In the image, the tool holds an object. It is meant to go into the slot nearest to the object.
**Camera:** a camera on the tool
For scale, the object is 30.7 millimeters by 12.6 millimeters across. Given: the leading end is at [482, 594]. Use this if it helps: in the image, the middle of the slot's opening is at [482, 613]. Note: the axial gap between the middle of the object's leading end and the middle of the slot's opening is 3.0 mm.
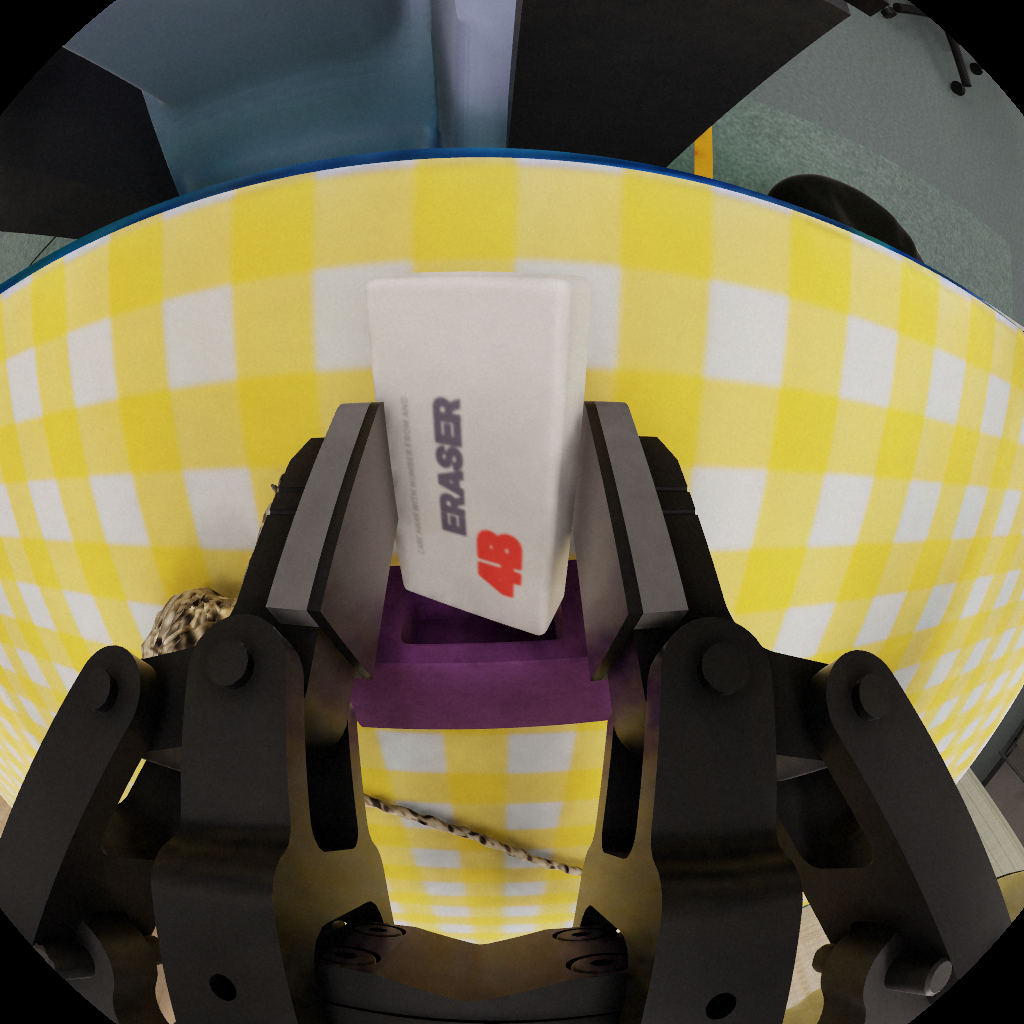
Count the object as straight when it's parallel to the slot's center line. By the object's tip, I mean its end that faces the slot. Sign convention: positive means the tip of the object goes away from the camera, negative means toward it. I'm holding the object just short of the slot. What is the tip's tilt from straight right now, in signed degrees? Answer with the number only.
-9
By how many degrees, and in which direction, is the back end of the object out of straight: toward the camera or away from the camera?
9°, away from the camera
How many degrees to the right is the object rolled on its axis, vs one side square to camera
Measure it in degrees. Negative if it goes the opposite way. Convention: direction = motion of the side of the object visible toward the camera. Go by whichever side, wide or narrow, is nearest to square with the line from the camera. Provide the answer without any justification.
-28
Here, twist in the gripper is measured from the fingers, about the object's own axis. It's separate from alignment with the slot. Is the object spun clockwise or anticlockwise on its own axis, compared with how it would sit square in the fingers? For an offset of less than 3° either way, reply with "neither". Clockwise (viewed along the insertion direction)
clockwise
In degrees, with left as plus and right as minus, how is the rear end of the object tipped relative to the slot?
-2°
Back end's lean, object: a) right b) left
a
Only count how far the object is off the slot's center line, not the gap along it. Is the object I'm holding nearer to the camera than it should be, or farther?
It's farther than it should be.
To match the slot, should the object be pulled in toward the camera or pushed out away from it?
Pulled in
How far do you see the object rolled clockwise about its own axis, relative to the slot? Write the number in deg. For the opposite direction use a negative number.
27
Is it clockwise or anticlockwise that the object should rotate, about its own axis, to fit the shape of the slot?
anticlockwise
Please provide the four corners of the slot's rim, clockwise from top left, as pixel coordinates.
[406, 587], [557, 582], [565, 638], [400, 644]
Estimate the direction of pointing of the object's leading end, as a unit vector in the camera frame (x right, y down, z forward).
[-0.01, 0.83, 0.55]
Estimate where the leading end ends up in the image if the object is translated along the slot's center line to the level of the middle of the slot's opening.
[483, 603]
